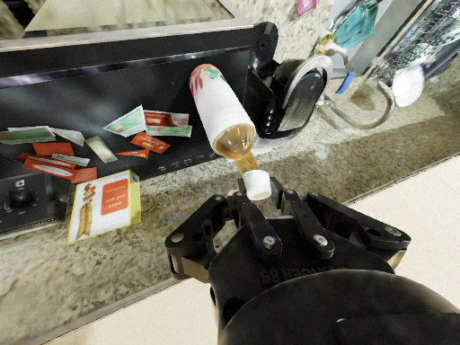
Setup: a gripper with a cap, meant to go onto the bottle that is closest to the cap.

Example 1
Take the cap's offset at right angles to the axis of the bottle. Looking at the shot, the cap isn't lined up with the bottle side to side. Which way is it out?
Right
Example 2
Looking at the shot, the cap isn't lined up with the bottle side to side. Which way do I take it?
Left
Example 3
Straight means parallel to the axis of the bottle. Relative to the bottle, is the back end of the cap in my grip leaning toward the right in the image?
No
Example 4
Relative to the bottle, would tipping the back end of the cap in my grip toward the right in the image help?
Yes
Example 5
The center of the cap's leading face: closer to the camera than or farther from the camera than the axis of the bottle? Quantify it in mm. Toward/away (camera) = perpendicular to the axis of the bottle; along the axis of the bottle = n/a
Hard to tell from this view: probably between 7 mm closer and 7 mm farther. A closer look or another angle would help.
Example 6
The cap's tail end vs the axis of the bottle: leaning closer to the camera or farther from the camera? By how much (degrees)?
11 deg closer
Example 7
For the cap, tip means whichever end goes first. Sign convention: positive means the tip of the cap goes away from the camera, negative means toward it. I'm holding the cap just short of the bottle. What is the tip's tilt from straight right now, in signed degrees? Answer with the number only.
11
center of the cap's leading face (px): (255, 176)
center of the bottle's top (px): (250, 170)
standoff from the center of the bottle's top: 9 mm
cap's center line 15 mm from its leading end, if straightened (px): (260, 187)
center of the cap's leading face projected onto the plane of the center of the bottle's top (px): (252, 170)
